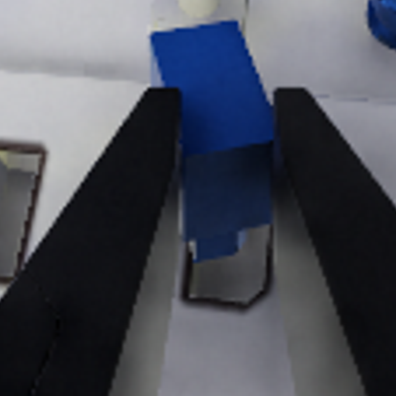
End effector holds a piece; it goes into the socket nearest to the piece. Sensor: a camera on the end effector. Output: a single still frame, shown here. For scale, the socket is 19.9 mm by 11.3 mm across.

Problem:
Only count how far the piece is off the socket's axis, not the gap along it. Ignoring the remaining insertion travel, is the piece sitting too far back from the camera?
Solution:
Yes.

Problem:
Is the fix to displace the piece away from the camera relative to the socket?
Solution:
No

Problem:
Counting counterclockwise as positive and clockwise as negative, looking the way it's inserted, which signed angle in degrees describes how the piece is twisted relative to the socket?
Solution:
21°

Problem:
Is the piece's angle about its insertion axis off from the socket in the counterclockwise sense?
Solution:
Yes.

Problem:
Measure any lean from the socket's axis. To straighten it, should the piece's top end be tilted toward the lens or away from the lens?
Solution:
Toward the lens, 17 degrees.

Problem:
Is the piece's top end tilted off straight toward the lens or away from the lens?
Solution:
Away from the lens, 17 degrees.

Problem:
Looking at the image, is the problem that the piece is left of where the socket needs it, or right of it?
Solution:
It's left of it.

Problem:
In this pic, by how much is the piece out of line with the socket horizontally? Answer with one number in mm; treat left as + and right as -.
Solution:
+2.3 mm

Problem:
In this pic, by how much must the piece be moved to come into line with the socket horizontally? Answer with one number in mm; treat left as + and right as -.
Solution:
-2.3 mm

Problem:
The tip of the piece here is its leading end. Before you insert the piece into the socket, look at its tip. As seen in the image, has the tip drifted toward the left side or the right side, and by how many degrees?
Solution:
The left side, 10 degrees

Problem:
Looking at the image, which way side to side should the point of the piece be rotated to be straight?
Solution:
Right

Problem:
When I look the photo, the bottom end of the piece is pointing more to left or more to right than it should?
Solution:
left
